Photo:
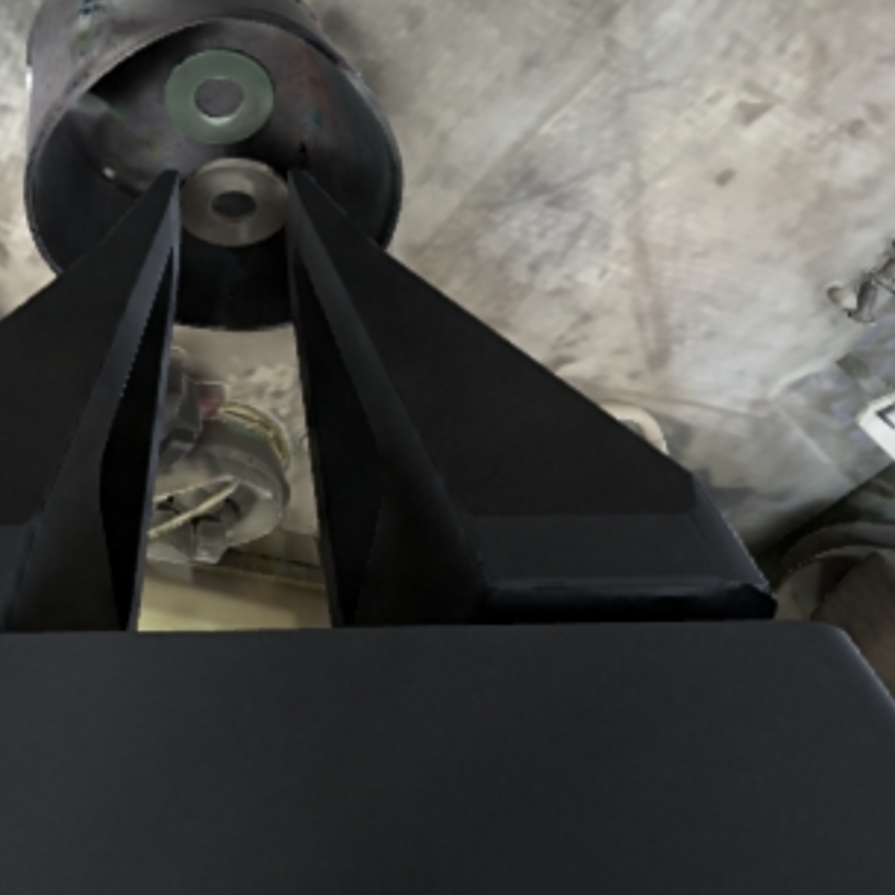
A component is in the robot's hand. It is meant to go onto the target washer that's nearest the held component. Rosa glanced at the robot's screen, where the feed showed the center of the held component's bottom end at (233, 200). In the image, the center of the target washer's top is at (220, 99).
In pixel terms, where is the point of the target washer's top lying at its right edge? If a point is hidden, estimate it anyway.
(276, 97)

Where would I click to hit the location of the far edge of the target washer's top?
(221, 145)

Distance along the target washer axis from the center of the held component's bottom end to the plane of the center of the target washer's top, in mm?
23.5 mm

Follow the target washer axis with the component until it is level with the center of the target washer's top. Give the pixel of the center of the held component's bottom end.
(230, 132)

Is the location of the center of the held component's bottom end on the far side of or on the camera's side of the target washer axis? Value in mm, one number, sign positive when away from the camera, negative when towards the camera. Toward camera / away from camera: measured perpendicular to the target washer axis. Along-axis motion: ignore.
+9.6

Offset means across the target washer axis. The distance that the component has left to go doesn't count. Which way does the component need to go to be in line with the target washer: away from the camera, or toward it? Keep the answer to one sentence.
It needs to go toward the camera.

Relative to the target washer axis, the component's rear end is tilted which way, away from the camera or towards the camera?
away

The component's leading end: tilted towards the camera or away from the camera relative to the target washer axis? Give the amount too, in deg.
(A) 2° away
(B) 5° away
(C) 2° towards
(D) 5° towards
D

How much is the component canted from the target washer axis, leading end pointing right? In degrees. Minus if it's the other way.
+1
